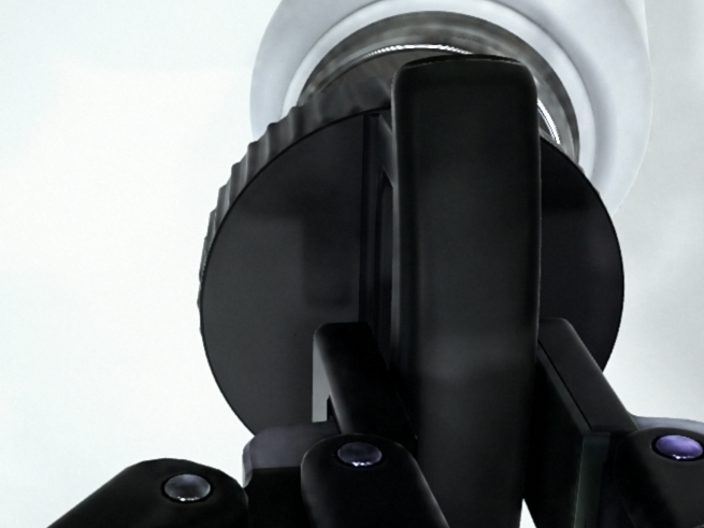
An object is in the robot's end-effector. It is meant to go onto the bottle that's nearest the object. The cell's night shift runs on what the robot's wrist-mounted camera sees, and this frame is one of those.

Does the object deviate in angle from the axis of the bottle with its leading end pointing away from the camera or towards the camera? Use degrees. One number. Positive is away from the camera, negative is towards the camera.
+10
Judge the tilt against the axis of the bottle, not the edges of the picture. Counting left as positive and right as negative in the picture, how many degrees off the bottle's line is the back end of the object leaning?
-14°
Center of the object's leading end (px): (392, 262)
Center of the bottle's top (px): (420, 179)
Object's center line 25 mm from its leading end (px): (412, 318)
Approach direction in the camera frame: [0.29, -0.48, 0.83]
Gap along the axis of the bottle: 36.5 mm
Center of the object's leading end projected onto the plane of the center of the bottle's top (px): (419, 180)
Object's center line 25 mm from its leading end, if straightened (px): (369, 332)
